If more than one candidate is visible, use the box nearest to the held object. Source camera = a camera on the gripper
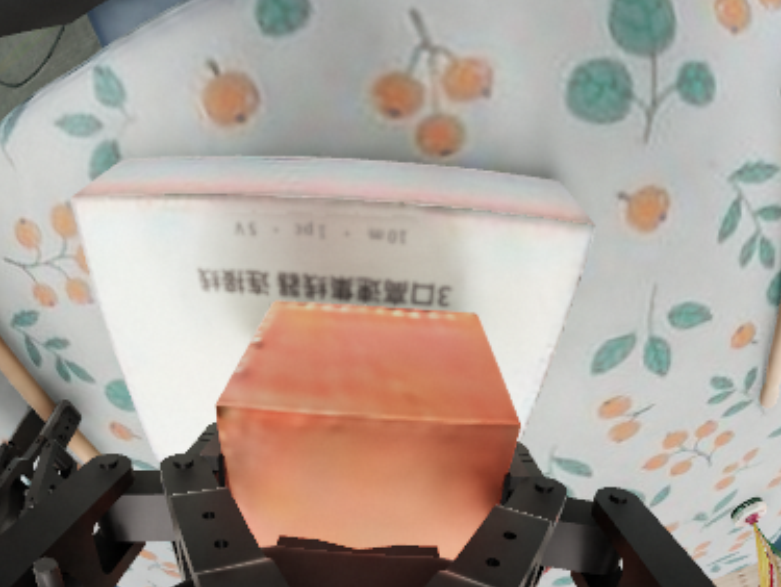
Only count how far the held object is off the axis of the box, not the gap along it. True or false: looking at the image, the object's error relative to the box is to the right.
True
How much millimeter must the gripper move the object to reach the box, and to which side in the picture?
21.2 mm to the left
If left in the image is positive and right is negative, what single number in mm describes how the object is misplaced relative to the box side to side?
-21.2 mm
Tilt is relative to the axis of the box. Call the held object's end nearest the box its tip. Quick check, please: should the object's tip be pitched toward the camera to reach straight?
Yes
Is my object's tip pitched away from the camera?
Yes.
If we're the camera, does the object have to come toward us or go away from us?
away from us
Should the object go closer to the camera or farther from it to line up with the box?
Farther
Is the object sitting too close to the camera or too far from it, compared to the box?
Too close
